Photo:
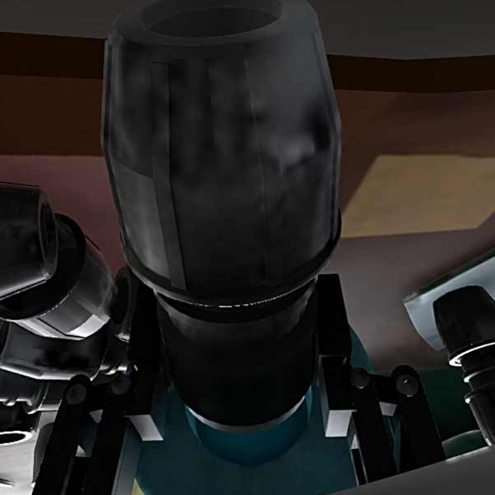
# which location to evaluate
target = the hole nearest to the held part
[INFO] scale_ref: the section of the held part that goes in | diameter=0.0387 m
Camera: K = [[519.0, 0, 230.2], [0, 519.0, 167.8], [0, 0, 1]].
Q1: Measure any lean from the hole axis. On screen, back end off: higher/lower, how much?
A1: Higher, 19°

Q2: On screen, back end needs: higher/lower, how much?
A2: Lower, 19°
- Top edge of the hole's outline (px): [246, 329]

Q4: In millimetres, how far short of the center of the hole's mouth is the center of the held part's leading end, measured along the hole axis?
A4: Unclear from nearly end-on: roughly 23 to 42 mm. A look from the side would help.
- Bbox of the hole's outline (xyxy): [184, 329, 311, 465]
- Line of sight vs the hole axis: 14°

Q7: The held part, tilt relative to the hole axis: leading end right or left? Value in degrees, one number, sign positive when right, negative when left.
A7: 0
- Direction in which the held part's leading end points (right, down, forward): [0.07, 0.83, 0.56]
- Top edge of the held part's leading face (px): [243, 315]
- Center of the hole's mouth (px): [247, 392]

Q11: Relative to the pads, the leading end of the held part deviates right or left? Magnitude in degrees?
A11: 1° left
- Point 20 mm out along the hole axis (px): [244, 374]
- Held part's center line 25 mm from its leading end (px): [237, 305]
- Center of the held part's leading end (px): [243, 368]
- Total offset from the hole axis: 0.6 mm
